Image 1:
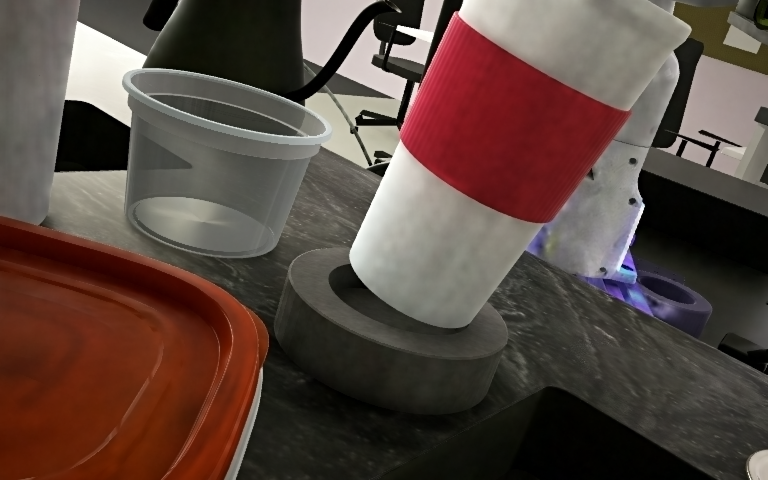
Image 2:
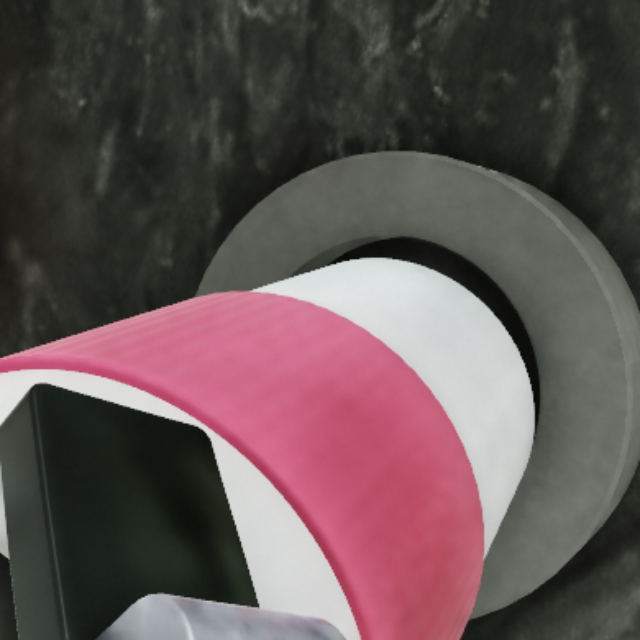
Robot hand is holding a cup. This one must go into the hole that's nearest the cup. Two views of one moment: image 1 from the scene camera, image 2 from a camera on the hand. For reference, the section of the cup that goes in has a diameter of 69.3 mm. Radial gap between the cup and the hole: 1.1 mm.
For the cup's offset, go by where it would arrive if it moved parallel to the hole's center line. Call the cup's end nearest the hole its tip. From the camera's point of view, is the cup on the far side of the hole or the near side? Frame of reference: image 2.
The near side
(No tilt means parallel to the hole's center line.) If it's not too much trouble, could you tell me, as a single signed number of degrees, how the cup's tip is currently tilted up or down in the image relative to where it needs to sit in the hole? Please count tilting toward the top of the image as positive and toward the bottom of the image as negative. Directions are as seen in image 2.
+11°
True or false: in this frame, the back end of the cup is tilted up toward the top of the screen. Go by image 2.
False
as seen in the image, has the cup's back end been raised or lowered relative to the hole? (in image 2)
it's been lowered.
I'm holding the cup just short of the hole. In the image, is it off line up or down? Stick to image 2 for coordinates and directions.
down
